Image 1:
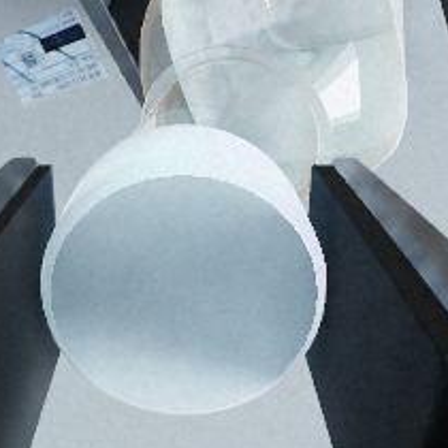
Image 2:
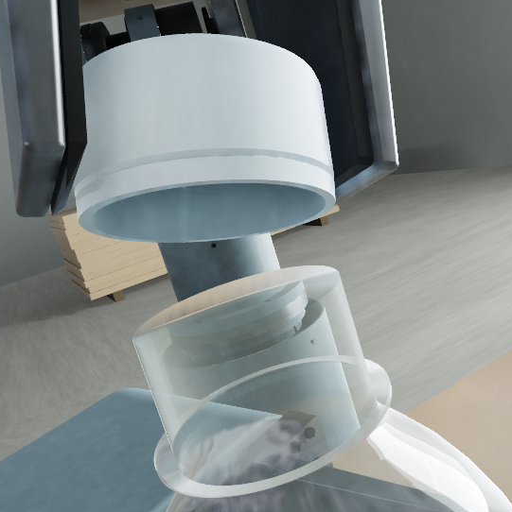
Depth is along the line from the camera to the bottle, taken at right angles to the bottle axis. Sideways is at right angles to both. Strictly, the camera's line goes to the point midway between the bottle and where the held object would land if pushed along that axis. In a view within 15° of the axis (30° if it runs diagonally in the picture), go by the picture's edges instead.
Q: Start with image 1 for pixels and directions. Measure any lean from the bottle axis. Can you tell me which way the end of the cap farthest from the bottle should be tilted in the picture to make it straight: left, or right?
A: Left

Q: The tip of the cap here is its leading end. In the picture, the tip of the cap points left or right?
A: left

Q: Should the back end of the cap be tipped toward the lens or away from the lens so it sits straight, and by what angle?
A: Away from the lens, 21°

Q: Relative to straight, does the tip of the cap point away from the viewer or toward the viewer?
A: away
